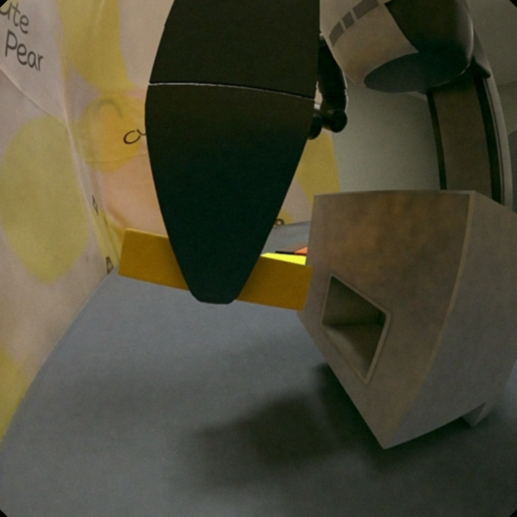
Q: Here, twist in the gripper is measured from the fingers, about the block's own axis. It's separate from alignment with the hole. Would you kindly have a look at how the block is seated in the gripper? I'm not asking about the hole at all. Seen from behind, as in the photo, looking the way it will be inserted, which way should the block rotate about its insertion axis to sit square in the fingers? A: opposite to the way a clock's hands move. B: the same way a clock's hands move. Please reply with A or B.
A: B
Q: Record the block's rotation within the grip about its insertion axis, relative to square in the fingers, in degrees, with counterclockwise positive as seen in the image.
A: +14°
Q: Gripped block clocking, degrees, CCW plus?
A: +14°
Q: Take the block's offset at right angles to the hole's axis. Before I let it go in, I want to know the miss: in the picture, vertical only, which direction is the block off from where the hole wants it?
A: Up
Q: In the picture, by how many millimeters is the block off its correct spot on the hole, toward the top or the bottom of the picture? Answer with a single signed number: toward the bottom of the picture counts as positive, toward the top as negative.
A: -12 mm
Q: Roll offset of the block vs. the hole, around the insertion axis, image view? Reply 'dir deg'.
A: ccw 11
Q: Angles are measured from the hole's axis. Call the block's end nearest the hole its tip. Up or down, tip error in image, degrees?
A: Down 7°
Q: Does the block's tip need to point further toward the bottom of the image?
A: No
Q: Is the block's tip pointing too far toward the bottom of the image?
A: Yes
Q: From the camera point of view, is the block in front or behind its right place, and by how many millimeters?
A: Behind, 19 mm
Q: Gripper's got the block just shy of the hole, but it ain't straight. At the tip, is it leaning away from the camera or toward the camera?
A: Away
